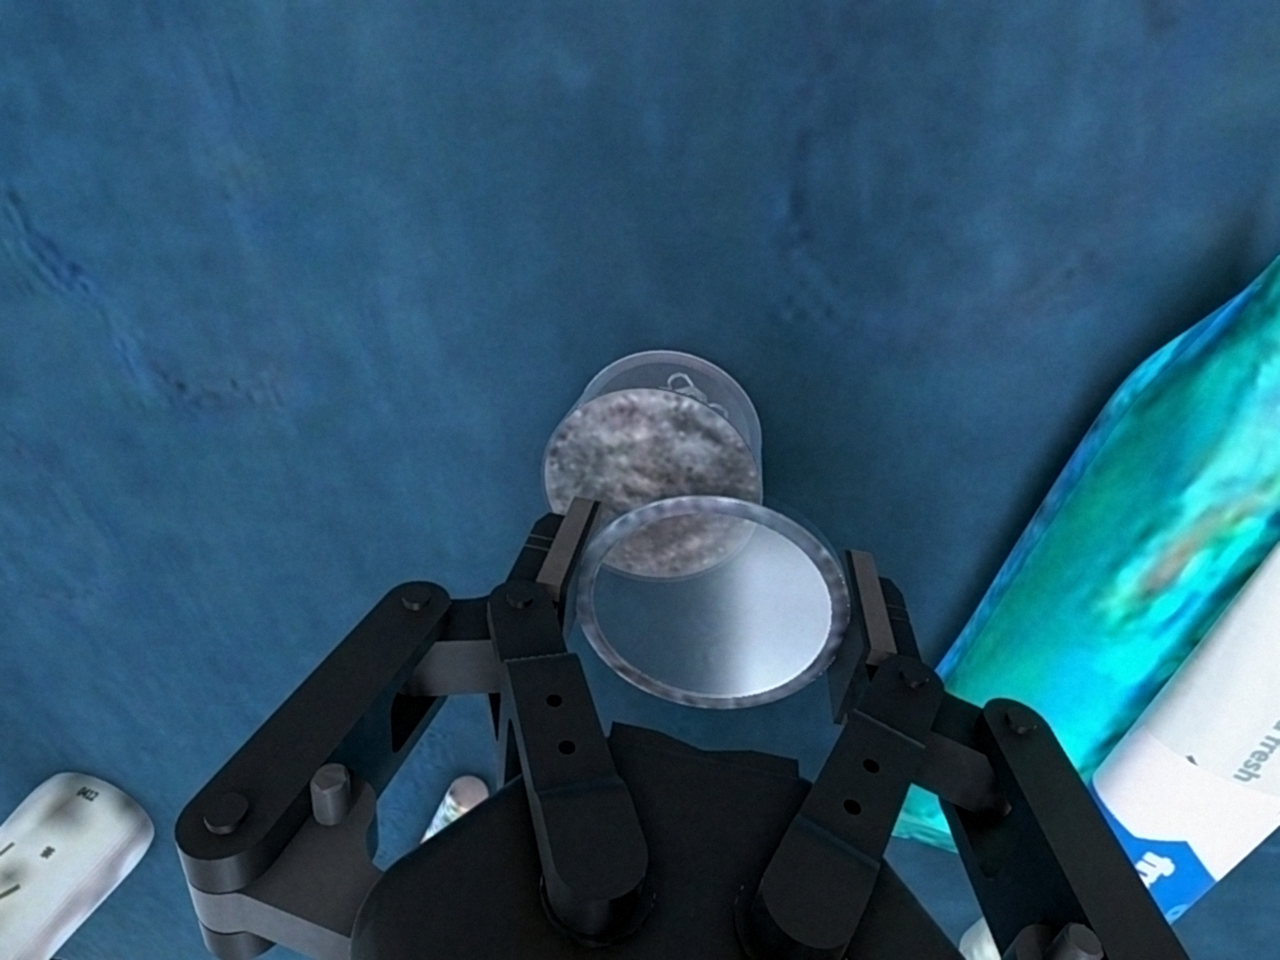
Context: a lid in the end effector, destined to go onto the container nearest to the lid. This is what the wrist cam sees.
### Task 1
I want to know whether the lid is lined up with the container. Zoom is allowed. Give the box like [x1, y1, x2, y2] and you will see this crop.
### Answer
[350, 190, 1020, 860]
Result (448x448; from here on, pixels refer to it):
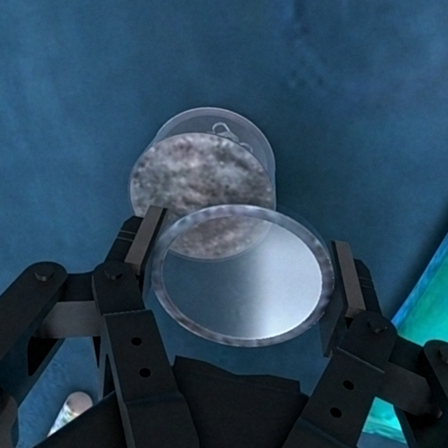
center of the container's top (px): (200, 200)
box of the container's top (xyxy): [128, 130, 276, 260]
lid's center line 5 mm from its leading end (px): (239, 280)
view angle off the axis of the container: 32°
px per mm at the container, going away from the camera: 2.2
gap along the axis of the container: 30.2 mm
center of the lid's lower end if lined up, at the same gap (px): (186, 245)
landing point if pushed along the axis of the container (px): (248, 222)
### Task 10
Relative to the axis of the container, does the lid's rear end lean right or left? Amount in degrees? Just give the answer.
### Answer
1° right
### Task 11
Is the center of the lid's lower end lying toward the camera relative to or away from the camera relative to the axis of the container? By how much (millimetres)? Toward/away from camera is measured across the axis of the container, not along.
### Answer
5.1 mm away
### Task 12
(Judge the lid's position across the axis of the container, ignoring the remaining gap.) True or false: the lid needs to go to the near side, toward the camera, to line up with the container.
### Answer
True
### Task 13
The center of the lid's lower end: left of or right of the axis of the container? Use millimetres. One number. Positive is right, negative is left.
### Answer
20.0
